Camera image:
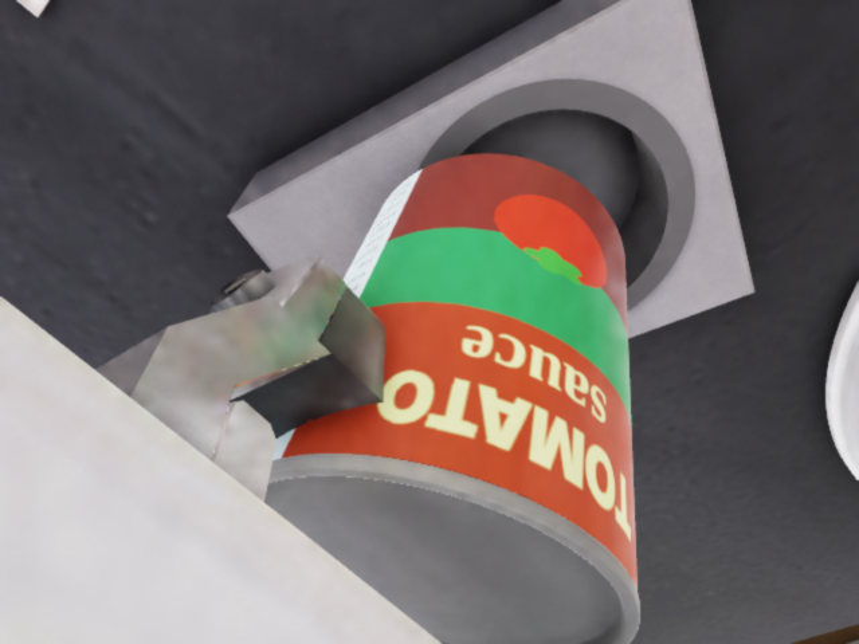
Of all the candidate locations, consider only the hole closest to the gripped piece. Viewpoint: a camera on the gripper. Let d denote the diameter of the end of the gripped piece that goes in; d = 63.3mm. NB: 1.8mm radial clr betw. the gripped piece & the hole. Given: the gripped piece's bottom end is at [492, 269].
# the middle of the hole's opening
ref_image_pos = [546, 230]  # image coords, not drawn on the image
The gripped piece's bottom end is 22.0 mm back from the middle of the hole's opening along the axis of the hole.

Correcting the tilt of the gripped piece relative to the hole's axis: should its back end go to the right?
Yes

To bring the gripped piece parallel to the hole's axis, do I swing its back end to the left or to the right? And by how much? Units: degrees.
Right, 14°

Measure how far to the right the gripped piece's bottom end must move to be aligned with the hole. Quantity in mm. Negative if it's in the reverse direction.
+16

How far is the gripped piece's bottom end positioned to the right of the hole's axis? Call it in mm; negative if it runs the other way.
-16

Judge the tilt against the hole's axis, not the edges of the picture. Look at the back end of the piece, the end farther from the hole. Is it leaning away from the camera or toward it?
Away

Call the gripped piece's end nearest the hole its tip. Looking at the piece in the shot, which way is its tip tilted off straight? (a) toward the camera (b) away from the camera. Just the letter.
a

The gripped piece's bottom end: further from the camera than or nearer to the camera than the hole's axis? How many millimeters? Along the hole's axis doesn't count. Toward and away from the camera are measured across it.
Nearer, 5 mm

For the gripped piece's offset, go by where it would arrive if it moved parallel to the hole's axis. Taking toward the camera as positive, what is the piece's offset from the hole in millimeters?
5 mm
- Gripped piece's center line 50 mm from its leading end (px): [454, 429]
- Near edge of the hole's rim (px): [522, 115]
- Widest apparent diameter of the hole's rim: 245 px
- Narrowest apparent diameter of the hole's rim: 207 px
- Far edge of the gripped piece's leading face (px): [519, 356]
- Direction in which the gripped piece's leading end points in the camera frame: [0.23, -0.67, 0.70]
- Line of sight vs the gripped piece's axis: 38°
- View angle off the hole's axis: 29°
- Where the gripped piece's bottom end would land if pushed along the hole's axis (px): [486, 229]
